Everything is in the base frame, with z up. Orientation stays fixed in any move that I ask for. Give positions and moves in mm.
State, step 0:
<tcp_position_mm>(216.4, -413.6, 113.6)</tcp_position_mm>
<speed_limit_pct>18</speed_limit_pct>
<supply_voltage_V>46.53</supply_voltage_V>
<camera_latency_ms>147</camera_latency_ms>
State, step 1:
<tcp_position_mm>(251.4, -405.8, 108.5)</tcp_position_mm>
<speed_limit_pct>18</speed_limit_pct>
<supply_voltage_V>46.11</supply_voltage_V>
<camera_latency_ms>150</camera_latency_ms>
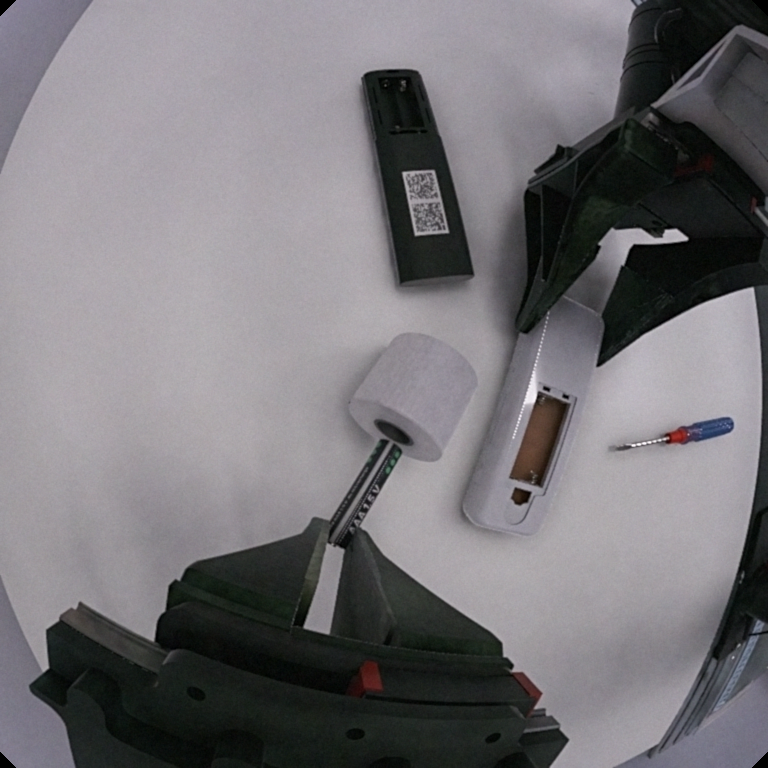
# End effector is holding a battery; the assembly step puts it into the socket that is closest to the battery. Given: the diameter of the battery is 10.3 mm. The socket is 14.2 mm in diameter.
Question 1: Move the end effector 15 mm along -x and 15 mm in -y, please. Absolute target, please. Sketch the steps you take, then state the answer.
Now at (251.4, -405.8, 108.5)
Move by (-15.0, -15.0, 0.0)
x: 251.4 - 15.0 = 236.4
y: -405.8 - 15.0 = -420.8
z: 108.5 + 0.0 = 108.5
Final answer: (236.4, -420.8, 108.5)

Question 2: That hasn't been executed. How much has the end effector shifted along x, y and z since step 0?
(35.0, 7.8, -5.1)
